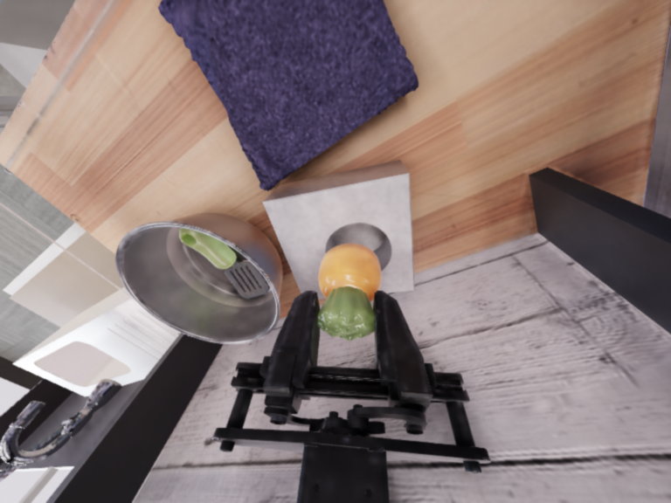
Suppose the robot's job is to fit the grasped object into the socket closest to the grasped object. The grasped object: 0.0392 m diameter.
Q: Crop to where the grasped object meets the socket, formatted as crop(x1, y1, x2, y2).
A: crop(240, 170, 430, 360)
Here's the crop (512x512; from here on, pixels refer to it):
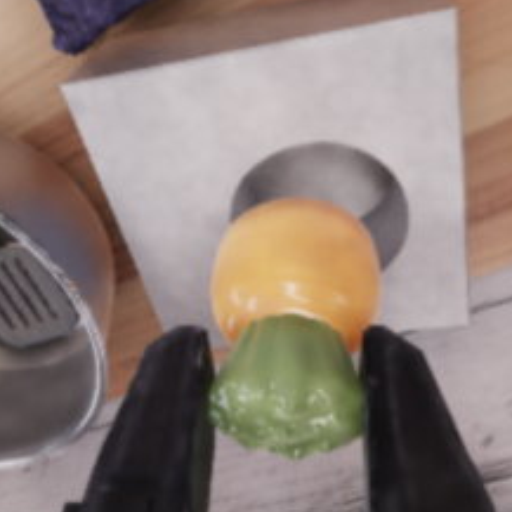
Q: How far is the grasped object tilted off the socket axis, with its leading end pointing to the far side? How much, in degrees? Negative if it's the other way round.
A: -10
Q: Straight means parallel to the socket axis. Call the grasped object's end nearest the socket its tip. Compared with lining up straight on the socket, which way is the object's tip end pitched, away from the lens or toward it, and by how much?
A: Toward the lens, 10°
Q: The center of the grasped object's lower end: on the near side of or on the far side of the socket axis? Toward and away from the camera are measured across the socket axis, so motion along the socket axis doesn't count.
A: Far side
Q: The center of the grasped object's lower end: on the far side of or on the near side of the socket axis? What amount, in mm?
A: 6.0 mm to the far side
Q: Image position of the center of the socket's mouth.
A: (317, 223)
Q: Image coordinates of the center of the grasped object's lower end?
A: (298, 248)
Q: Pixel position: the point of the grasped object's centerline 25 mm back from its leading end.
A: (293, 332)
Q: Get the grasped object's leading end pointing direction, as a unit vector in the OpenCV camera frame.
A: [0.09, -0.69, 0.72]
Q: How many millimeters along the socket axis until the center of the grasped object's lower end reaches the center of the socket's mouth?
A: 2.7 mm
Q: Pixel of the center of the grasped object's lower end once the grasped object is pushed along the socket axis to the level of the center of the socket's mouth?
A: (298, 242)
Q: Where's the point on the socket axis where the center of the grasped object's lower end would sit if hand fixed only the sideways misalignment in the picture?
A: (317, 229)
